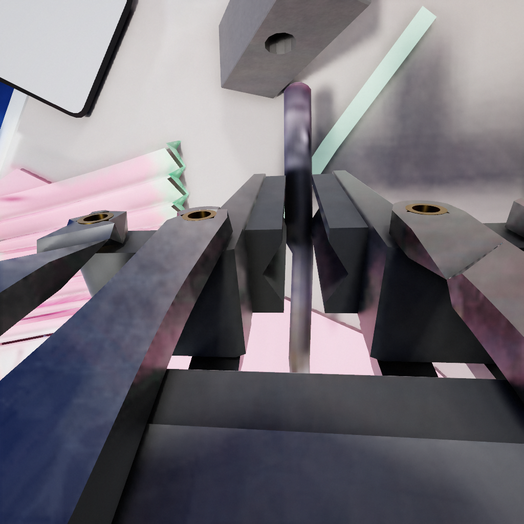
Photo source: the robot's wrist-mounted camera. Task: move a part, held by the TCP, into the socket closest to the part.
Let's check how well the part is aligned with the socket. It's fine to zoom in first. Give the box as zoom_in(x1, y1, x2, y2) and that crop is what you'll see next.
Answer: zoom_in(200, 0, 400, 200)
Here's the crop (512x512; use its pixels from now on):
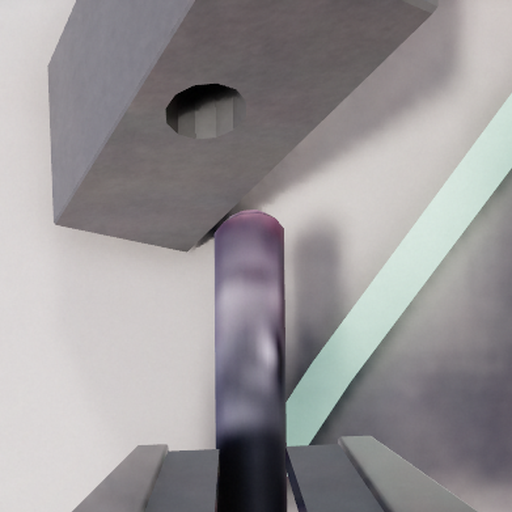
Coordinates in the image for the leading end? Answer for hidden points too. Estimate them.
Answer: (249, 225)
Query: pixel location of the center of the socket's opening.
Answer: (205, 112)
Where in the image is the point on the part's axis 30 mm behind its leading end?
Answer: (249, 414)
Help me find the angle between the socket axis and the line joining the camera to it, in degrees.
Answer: 58 degrees
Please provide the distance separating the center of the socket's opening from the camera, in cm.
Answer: 14.4 cm
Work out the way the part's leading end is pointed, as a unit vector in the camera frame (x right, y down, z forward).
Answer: [0.00, -1.00, 0.04]
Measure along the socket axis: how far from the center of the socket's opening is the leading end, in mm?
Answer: 17.6 mm
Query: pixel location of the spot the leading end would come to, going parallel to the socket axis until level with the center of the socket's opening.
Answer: (247, 106)
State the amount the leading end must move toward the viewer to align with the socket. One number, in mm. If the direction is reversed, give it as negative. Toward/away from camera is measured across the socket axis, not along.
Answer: -0.5
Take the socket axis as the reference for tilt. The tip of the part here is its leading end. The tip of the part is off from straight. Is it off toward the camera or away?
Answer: away
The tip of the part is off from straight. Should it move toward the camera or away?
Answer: toward
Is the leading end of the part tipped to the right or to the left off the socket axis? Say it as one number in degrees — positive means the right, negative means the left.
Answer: +1
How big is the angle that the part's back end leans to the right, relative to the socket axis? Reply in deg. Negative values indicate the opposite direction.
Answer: -1
